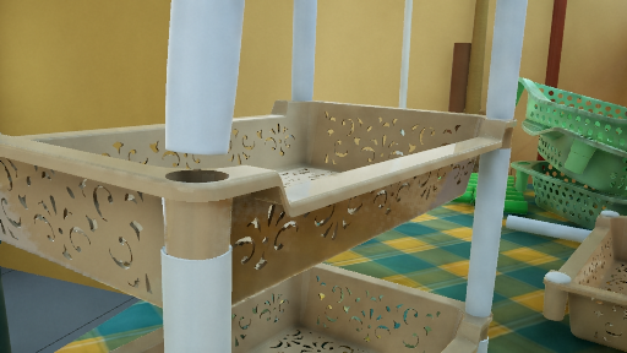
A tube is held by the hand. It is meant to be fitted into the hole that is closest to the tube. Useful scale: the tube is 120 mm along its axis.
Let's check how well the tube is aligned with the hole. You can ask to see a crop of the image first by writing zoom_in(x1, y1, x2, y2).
zoom_in(120, 0, 410, 290)
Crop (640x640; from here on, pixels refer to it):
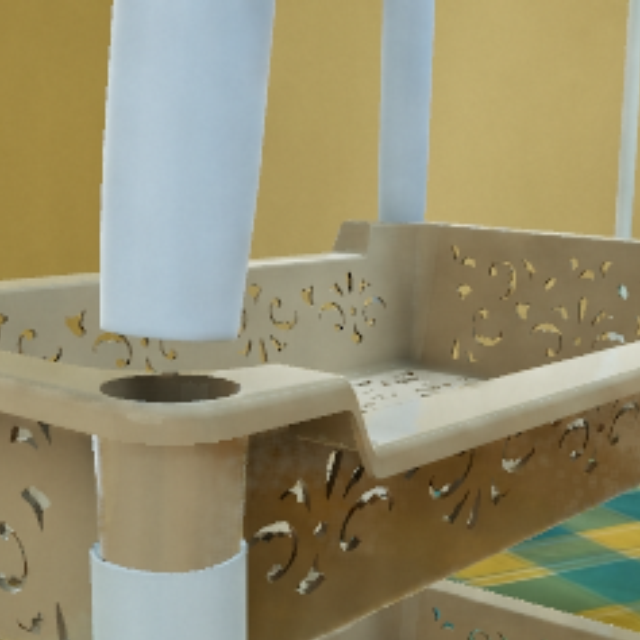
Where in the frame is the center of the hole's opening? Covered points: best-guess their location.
(171, 388)
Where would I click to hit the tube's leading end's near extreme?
(169, 340)
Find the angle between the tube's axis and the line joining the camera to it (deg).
85.7
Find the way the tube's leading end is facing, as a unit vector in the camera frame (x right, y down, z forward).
[-0.10, 0.99, 0.10]
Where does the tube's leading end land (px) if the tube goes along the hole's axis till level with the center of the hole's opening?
(169, 395)
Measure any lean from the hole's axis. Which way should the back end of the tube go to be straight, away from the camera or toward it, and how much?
Toward the camera, 5.0 degrees.
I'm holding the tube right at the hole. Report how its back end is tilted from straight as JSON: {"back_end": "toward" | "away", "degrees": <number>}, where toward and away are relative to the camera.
{"back_end": "away", "degrees": 5.0}
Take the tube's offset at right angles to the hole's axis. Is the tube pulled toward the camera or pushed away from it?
pulled
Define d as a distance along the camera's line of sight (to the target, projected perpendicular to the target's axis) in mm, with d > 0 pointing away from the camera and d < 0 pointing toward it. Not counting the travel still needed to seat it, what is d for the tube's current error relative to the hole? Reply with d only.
-4.1
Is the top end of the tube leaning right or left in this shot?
Right.
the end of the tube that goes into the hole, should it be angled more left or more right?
right
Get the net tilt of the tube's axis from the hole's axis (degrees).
7.1
